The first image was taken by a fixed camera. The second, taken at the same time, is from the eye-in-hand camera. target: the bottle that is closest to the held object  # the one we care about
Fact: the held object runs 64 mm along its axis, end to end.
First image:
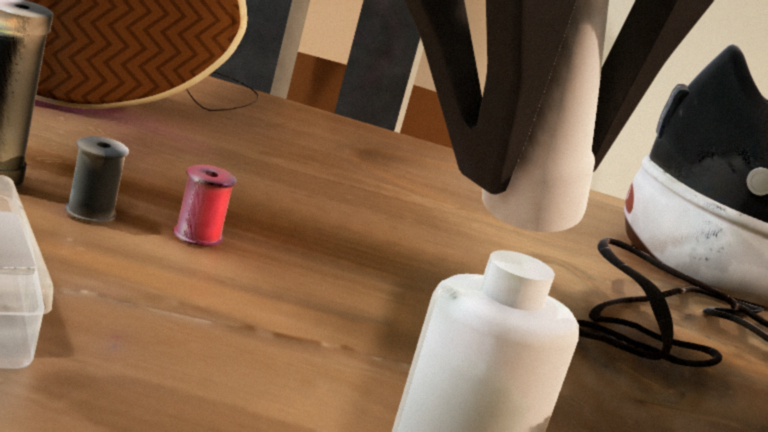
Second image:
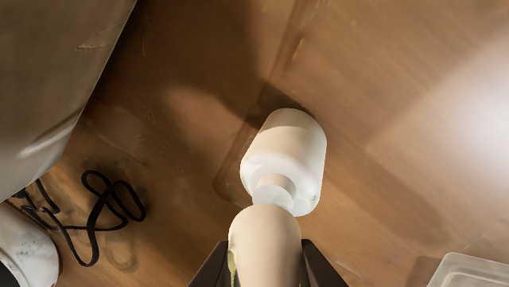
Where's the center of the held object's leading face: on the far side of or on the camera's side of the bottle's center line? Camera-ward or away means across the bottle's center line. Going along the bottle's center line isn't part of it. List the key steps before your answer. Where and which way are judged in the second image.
The second image: leading end at (264,233), bottle at (272,201)
The first image: leading end at (532,203), bottle at (522,264)
Let g be the gap along the axis, d the offset away from the second image's camera, and s the offset to the right in the second image
s ≈ 1.2 mm
In the second image it looks 10.8 mm out along the axis: 0.62 g + 0.78 d - 0.01 s = 10.8
In the first image it looks 14.1 mm out along the axis: 0.94 g + 0.29 d - 0.16 s = 14.1
Solving: g = 14.5 mm, d = 2.4 mm
Answer: Far side

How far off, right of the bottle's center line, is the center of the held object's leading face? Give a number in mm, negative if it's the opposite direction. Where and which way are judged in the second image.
+1.2

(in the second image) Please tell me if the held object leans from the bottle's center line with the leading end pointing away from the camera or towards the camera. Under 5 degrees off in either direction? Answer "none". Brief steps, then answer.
Leading end at (264,233)
20 mm back along its center line: (264,275)
If it were straight, that would be at (248,280)
The difference has a component of 8.4 px towards the camera
At about 2.36 px/mm, that's 8.4 / 2.36 = 3.6 mm
Its back end leans asin(3.6 / 20) = 10° that way, so its leading end points away from the camera
Answer: Away
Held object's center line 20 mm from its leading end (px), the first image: (549,128)
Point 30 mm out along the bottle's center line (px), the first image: (562,145)
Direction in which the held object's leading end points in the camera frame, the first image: [-0.12, 0.84, 0.54]
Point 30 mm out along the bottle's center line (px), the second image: (251,261)
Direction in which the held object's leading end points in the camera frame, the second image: [0.03, -0.34, 0.94]
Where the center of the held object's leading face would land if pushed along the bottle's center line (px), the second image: (273,207)
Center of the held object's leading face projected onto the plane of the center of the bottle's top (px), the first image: (514,259)
